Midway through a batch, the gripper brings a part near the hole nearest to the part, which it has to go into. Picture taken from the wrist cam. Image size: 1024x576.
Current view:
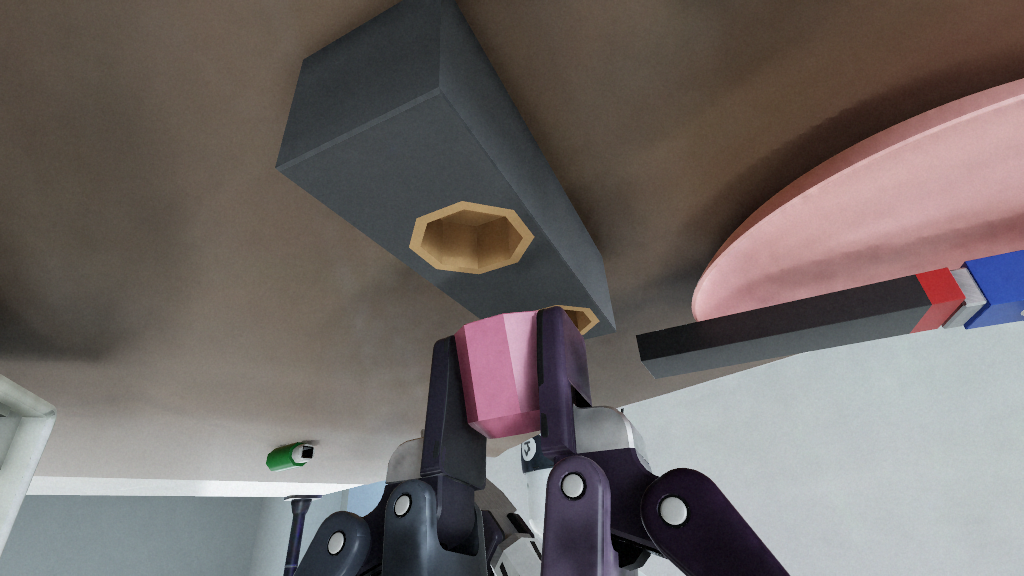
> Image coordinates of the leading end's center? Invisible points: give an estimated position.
(505, 324)
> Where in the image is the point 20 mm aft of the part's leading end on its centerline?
(517, 394)
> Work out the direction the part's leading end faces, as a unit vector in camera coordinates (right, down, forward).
[-0.18, -0.95, 0.28]
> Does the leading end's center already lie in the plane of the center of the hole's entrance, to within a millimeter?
No
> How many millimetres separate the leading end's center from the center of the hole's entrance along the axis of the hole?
26.5 mm
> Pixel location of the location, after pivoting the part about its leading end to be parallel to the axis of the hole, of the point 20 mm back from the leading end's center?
(509, 393)
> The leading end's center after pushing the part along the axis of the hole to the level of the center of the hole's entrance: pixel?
(500, 248)
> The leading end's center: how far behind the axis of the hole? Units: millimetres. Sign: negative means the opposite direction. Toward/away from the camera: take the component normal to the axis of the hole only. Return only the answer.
4.1
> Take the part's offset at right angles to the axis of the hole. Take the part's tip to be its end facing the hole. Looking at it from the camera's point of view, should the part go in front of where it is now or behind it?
front
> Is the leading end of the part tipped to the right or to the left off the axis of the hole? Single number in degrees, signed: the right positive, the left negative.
-7
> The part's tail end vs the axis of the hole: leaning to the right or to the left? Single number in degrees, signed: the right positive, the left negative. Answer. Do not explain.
7
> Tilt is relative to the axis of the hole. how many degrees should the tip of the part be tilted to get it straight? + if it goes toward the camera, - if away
-13°
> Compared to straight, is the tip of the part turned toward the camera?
Yes
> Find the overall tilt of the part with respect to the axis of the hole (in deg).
14
